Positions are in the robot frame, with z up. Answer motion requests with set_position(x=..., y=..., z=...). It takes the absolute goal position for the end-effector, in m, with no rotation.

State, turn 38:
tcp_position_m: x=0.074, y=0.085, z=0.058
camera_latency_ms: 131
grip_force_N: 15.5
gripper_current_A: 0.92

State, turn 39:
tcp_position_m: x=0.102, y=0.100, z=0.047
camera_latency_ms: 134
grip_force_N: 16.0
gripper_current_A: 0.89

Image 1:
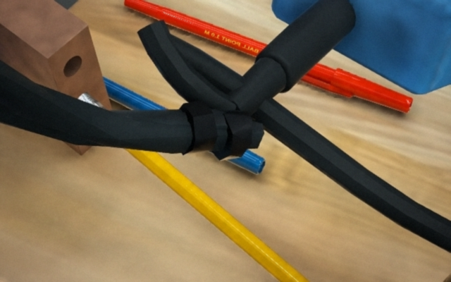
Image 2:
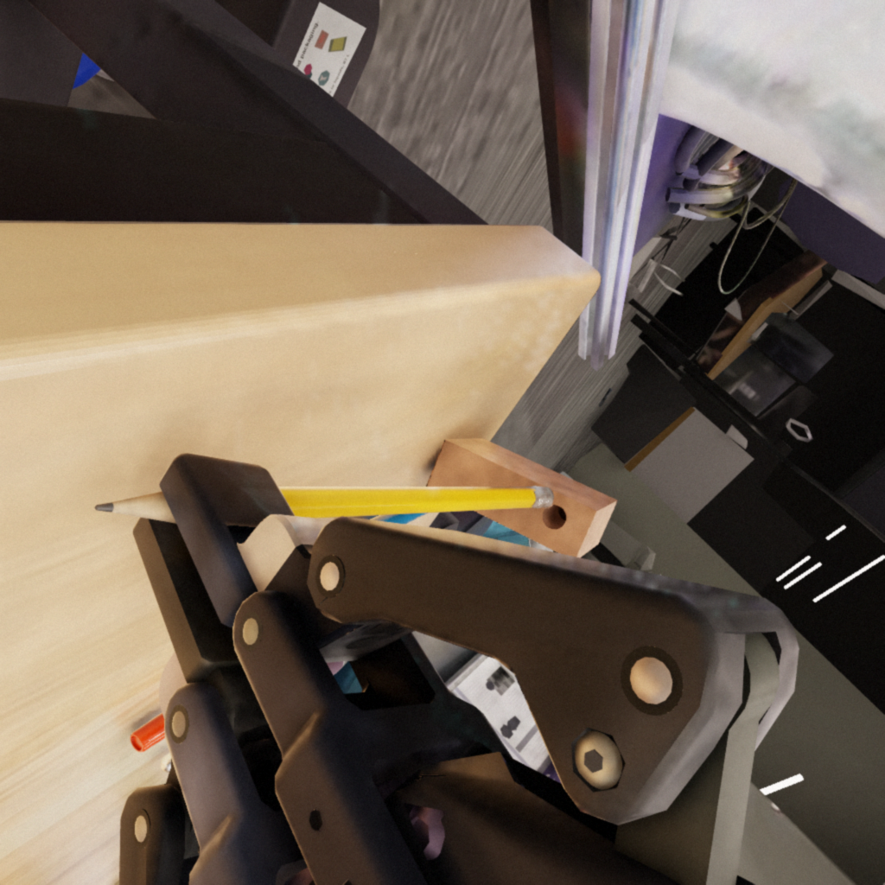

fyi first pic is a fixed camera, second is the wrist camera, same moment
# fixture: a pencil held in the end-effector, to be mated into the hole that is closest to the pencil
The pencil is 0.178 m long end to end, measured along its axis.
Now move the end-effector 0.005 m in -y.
set_position(x=0.102, y=0.095, z=0.047)
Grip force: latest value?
16.0 N
